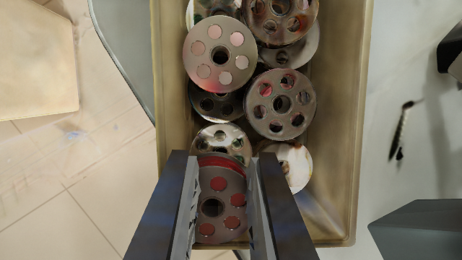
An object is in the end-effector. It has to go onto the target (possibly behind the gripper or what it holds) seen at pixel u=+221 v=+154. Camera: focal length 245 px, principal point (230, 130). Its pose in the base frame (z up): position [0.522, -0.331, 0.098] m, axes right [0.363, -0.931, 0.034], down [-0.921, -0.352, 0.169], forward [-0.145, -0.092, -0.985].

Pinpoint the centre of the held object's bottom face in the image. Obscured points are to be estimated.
(213, 187)

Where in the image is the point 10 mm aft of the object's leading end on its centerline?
(212, 205)

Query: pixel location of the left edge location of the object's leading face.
(173, 186)

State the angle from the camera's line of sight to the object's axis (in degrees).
31°

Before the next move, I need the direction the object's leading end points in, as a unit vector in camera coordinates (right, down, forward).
[-0.04, -0.30, 0.95]

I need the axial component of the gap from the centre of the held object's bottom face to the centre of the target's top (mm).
20.9 mm

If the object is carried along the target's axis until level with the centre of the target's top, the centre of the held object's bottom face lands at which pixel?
(215, 167)

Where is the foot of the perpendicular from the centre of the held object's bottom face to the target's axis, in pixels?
(220, 171)

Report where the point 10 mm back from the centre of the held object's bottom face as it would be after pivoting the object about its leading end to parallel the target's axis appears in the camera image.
(212, 201)

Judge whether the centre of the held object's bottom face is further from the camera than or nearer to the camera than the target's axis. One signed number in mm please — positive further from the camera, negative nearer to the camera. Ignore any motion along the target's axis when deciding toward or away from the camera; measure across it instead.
5.7

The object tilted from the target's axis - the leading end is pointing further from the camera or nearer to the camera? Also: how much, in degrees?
Nearer, 8°

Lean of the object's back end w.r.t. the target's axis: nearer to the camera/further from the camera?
Further

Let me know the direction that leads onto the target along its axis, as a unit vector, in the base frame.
[0.00, 0.00, -1.00]

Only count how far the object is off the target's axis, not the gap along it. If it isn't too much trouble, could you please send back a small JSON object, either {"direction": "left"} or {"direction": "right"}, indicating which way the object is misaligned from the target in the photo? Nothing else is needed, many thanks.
{"direction": "left"}

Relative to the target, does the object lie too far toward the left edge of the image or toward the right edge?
It lies too far toward the left edge.

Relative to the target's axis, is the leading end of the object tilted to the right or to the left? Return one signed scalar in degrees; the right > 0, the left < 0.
-1

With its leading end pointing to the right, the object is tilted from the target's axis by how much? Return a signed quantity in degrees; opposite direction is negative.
-1

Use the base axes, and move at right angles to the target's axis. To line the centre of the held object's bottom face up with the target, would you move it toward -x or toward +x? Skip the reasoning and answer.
+x

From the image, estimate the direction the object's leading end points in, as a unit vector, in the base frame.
[0.13, 0.05, -0.99]
